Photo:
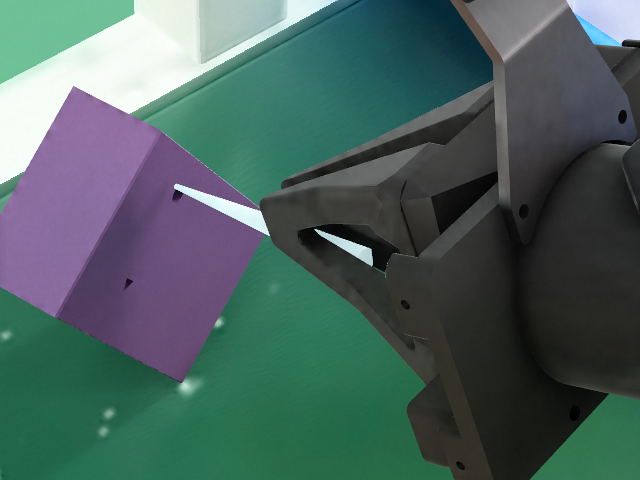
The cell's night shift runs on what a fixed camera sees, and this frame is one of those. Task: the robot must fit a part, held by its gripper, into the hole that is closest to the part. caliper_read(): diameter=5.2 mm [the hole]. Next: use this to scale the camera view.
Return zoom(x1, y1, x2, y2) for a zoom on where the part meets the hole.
zoom(110, 110, 260, 260)
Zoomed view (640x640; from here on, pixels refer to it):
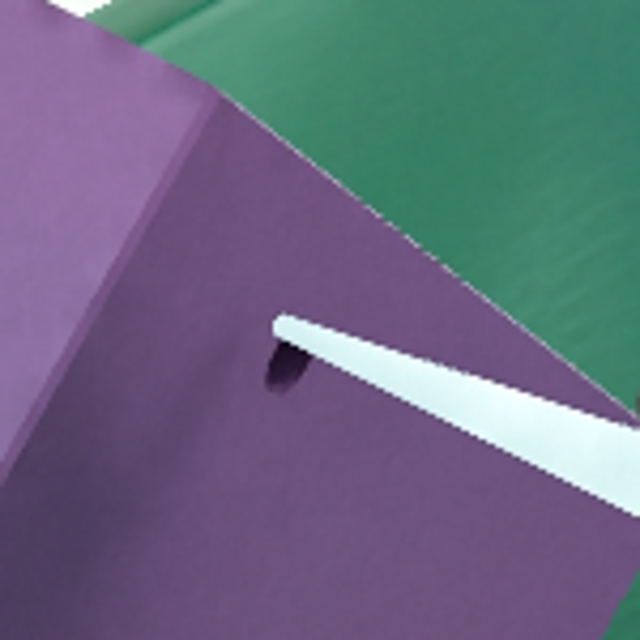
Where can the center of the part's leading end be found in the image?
(280, 325)
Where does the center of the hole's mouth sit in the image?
(290, 359)
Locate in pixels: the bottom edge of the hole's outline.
(271, 395)
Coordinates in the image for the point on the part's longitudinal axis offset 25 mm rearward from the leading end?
(577, 447)
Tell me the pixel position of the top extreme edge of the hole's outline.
(308, 323)
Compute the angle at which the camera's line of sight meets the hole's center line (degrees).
63°
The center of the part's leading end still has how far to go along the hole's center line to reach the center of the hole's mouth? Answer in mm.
3.0 mm
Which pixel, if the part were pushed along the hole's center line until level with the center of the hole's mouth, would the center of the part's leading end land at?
(243, 306)
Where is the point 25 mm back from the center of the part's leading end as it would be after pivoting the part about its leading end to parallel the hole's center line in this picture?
(594, 488)
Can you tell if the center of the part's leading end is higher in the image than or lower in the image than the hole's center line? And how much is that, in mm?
higher, 1.7 mm
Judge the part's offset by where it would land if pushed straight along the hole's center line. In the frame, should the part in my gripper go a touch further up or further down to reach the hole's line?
down
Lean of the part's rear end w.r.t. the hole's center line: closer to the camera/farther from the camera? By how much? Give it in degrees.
closer, 9°
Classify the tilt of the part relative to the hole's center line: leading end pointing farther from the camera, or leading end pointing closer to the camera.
farther
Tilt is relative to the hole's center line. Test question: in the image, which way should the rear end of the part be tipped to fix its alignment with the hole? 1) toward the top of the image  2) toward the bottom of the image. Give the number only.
2
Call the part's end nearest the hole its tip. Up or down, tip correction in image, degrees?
Up 4°
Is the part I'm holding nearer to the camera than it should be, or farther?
It's nearer than it should be.
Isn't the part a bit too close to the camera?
Yes
